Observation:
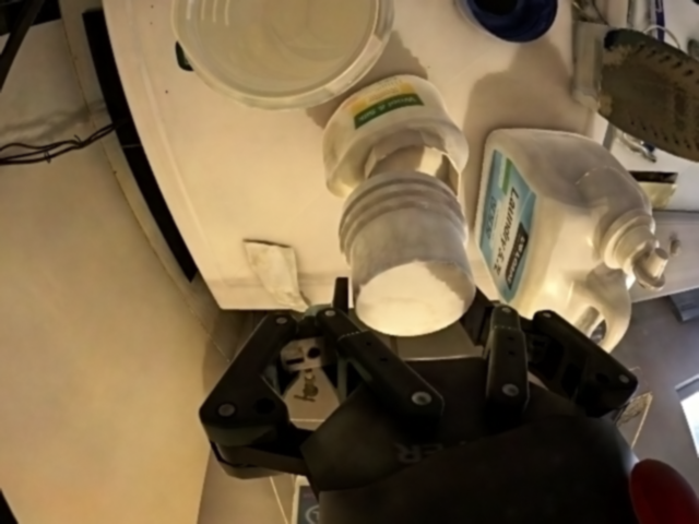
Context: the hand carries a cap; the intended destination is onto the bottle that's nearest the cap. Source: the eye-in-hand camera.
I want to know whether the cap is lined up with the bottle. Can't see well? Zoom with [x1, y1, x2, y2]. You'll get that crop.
[250, 80, 490, 320]
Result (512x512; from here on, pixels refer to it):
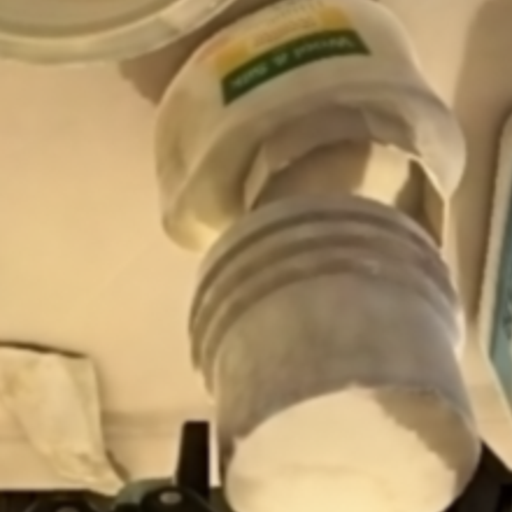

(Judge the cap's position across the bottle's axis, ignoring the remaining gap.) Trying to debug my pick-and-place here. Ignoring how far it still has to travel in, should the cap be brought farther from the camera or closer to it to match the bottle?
Closer

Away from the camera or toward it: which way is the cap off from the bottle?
away

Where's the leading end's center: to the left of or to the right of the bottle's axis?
left

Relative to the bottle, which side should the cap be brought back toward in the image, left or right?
Right

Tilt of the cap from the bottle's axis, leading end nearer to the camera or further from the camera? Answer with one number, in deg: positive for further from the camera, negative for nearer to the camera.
-0.2

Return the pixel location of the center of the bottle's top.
(349, 232)

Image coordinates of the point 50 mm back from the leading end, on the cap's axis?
(345, 434)

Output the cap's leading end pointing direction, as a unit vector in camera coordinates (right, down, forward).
[0.01, -0.70, 0.72]

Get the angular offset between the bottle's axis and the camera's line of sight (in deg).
31.9°

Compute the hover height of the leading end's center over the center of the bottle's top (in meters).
0.0262 m

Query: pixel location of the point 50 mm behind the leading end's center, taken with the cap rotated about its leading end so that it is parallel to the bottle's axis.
(344, 434)

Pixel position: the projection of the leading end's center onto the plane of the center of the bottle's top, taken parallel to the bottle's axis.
(312, 255)

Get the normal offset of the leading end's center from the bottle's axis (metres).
0.0141 m

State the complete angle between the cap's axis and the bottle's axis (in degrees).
0.4°
